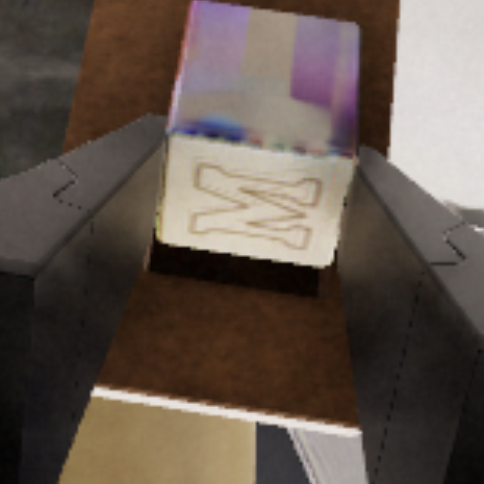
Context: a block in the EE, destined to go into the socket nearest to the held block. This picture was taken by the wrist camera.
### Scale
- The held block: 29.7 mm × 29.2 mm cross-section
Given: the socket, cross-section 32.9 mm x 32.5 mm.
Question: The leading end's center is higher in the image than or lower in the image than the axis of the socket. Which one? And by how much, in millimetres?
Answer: 0 mm
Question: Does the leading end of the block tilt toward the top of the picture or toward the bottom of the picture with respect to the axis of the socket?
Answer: Down
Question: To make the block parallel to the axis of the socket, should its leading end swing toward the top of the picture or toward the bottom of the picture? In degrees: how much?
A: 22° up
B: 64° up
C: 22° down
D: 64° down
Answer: A
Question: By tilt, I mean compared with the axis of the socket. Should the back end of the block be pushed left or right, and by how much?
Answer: Left, 3°
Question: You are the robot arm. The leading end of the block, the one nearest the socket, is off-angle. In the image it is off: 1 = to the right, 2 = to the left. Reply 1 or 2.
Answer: 2
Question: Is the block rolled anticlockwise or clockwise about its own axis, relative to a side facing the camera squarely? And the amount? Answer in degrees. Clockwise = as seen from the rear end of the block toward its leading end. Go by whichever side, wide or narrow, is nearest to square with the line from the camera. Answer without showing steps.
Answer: Anticlockwise, 4°
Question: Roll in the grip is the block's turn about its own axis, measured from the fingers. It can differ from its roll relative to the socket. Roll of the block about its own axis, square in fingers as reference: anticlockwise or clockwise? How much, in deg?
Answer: Anticlockwise, 1°
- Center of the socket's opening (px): (246, 193)
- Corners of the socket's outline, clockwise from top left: (172, 94), (343, 120), (327, 300), (142, 271)
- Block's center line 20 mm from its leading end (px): (263, 112)
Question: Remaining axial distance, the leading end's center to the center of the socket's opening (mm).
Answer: Can't tell exactly from nearly end-on: probably 0 to 20 mm. A side view would settle it.
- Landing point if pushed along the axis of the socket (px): (247, 193)
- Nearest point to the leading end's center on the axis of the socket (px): (249, 184)
